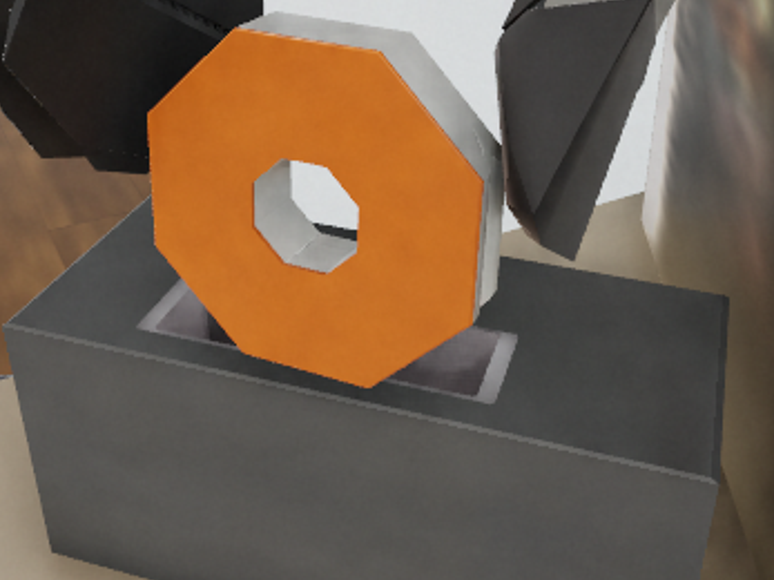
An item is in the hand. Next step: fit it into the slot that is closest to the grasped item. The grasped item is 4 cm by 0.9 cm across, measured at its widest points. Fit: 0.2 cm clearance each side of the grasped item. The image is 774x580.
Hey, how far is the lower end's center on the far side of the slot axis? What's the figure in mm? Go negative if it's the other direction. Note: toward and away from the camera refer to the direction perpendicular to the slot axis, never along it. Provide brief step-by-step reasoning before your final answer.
Lower end at (321, 352), slot at (327, 331)
Gap along the axis ≈ 5.1 mm
Pushed straight in, it lands at (322, 385)
Its miss has a component of 53.3 px towards the camera
Scale that way ≈ 4.95 px/mm
Offset = 53.3 / 4.95 = 10.8 mm
Answer: -10.8
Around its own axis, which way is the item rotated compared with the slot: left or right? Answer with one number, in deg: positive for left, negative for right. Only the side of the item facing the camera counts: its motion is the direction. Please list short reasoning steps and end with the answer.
Across its lower end, its midline runs from (250, 333) to (395, 372)
Matched to the slot, that would run from (247, 336) to (398, 368)
So it's rolled about 5° left
Answer: 5
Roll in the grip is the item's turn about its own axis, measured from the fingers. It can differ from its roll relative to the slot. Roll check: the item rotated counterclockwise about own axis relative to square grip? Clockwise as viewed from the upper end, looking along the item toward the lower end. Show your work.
Across its lower end, its midline runs from (250, 333) to (395, 372)
Square in the fingers, that would run from (246, 337) to (398, 367)
So it's rolled about 6° clockwise
Answer: no
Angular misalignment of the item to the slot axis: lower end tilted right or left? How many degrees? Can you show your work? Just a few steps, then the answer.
Lower end at (321, 352)
30 mm back along its center line: (323, 119)
If it were straight, that would be at (313, 128)
The difference has a component of 10.1 px right
At about 9.33 px/mm, that's 10.1 / 9.33 = 1.1 mm
Its upper end leans asin(1.1 / 30) = 2° that way, so its lower end points left
Answer: left, 2 deg
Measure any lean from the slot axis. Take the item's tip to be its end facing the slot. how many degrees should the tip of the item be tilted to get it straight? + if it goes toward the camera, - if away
-5°
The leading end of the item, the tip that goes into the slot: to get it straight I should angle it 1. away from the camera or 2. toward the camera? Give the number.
1
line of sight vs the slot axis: 53 deg
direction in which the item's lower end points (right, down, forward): [-0.05, 0.92, 0.39]
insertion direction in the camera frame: [-0.03, 0.88, 0.47]
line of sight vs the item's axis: 57 deg
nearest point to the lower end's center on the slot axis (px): (326, 300)
